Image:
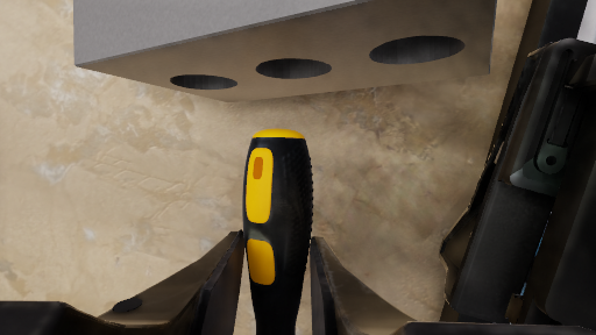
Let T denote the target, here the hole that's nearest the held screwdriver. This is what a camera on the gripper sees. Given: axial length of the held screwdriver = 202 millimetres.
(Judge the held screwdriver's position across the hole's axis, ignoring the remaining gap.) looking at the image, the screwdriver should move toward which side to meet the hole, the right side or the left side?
the right side

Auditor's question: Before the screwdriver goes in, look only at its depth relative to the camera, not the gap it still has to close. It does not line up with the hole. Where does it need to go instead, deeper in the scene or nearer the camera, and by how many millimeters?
Deeper in the scene, 2.8 mm

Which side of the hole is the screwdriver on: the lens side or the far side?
the lens side

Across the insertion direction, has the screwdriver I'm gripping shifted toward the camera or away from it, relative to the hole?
It has shifted toward the camera.
